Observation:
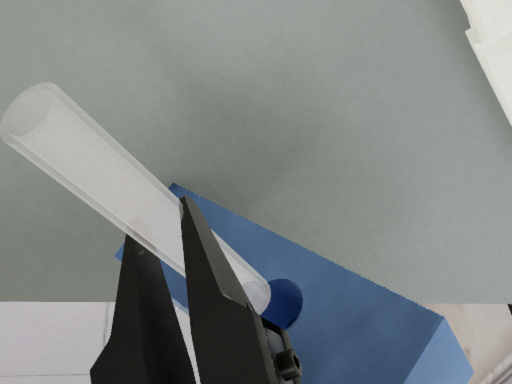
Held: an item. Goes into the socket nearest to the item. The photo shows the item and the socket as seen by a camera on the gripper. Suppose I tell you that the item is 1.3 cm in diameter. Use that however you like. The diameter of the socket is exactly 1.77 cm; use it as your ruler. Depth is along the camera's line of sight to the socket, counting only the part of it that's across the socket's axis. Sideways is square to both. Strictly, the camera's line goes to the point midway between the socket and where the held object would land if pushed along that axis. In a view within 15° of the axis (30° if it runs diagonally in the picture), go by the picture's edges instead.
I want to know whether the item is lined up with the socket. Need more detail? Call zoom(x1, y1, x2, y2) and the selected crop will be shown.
zoom(220, 260, 340, 380)
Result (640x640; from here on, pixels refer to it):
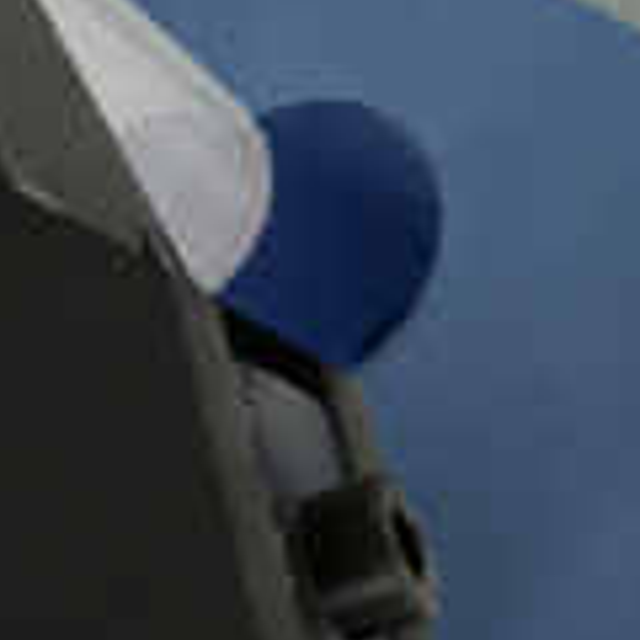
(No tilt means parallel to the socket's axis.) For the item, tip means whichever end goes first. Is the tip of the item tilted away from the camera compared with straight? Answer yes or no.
yes
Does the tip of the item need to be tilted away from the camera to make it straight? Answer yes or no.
no
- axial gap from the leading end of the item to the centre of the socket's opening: 11.6 mm
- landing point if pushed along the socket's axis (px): (253, 290)
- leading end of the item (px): (159, 198)
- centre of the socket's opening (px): (294, 242)
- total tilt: 5.4 degrees
